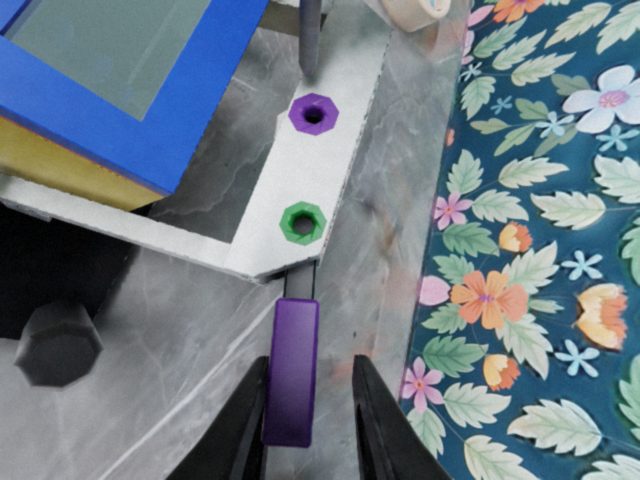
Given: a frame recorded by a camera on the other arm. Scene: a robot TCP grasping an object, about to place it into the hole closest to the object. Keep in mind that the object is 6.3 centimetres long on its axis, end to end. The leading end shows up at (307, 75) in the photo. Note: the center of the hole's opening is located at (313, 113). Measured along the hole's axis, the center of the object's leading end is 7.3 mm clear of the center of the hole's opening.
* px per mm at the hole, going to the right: 2.8
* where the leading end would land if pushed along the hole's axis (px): (307, 91)
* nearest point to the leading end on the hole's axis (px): (313, 98)
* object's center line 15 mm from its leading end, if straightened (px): (305, 33)

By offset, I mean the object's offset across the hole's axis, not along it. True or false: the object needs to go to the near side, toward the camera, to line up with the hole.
True

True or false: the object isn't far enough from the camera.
False

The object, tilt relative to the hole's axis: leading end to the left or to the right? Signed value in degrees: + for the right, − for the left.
-4

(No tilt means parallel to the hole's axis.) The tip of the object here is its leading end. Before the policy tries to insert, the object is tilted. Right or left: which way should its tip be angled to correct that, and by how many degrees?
Right, 4 degrees

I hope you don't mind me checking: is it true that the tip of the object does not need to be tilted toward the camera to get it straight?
Yes

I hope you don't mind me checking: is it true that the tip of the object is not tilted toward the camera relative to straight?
No
